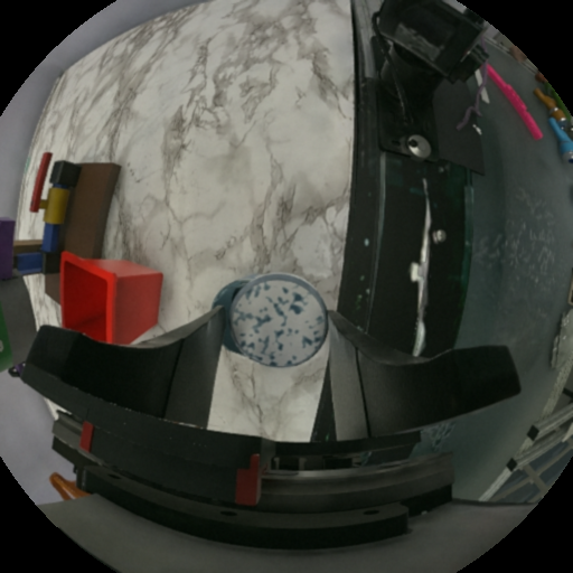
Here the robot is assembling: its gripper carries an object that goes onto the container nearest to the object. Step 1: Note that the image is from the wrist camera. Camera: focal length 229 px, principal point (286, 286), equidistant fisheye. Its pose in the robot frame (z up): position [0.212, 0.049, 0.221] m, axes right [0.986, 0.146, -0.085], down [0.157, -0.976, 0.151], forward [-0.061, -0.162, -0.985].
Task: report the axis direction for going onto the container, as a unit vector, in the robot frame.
[0.00, 0.00, -1.00]
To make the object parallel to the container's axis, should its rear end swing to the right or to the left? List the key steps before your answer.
Leading end at (279, 320)
10 mm back along its center line: (278, 325)
If it were straight, that would be at (277, 324)
The difference has a component of 0.9 px to the right
At about 1.57 px/mm, that's 0.9 / 1.57 = 0.6 mm
Its rear end leans asin(0.6 / 10) = 3° that way, so its leading end points to the left
Answer: Left
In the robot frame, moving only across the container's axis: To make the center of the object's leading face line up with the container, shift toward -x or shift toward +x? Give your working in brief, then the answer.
Move to the right ≈ -28.7 mm, along [0.99, 0.15, 0.00]
Move toward the bottom of the picture ≈ 7.3 mm, along [0.15, -0.99, 0.00]
x: -28.7 × 0.99 + 7.3 × 0.15 = -27.3 mm
Answer: -x
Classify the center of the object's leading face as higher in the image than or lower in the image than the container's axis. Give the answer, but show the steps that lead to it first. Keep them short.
Leading end at (279, 320), container at (244, 322)
Gap along the axis ≈ 15.0 mm
Pushed straight on, it lands at (281, 314)
Its miss has a component of 9.3 px toward the top of the picture
Scale that way ≈ 1.28 px/mm
Offset = 9.3 / 1.28 = 7.3 mm
Answer: Higher
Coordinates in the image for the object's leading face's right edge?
(327, 320)
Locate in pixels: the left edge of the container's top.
(209, 320)
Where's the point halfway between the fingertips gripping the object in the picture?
(278, 305)
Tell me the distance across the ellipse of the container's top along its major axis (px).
75 px
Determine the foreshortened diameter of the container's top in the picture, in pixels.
68 px
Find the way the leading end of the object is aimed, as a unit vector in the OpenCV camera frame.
[0.03, -0.19, 0.98]
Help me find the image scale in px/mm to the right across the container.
1.3
